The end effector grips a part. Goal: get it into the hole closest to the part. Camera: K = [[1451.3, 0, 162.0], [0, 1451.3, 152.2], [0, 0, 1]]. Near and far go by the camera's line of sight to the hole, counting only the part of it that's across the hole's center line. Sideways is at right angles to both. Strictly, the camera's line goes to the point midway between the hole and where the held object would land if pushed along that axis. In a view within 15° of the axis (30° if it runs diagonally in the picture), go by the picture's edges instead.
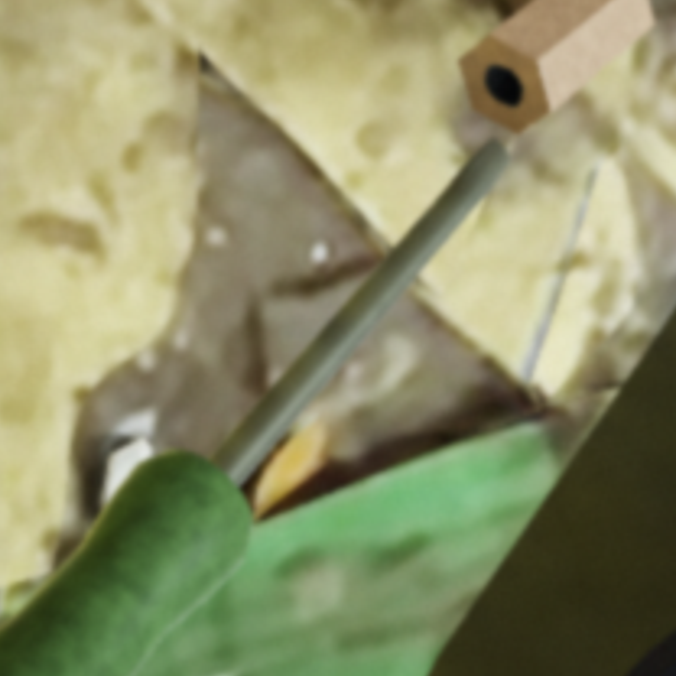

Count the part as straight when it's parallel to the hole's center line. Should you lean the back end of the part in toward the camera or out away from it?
away
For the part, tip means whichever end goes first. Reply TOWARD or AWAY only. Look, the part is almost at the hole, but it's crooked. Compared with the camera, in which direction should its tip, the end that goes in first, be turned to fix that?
TOWARD
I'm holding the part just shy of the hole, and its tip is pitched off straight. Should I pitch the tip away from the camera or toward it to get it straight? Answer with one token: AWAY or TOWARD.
TOWARD
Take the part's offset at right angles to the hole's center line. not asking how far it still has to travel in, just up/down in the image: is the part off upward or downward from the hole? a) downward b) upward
a
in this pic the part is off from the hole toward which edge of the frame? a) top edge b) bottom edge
b
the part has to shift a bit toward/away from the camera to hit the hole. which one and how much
away, 1 mm
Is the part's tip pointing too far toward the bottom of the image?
No
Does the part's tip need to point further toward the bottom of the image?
Yes
